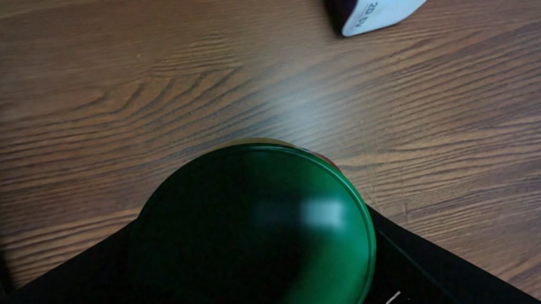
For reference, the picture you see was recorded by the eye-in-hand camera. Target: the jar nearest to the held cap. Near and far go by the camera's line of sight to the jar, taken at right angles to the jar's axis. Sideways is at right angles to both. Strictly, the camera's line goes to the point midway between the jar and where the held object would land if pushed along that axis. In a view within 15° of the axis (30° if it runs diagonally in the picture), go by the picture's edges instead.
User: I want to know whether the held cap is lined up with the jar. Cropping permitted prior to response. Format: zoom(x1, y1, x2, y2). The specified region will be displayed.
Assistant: zoom(110, 14, 400, 304)
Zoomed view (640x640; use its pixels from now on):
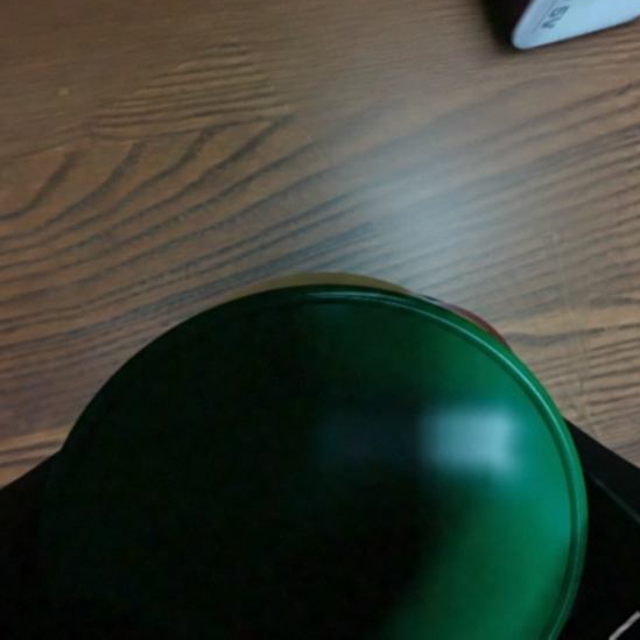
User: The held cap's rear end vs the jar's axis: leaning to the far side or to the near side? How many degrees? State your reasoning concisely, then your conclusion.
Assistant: Leading end at (327, 464)
20 mm back along its center line: (329, 555)
If it were straight, that would be at (331, 527)
The difference has a component of 23.3 px to the far side
At about 8.41 px/mm, that's 23.3 / 8.41 = 2.8 mm
Its rear end leans asin(2.8 / 20) = 8° that way, so its leading end points to the near side
=> 8 deg to the far side
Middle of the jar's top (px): (422, 412)
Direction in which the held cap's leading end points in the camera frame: [-0.09, -0.12, 0.99]
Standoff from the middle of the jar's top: 32.4 mm
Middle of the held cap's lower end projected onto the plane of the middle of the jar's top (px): (323, 417)
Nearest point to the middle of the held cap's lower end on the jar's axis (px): (473, 455)
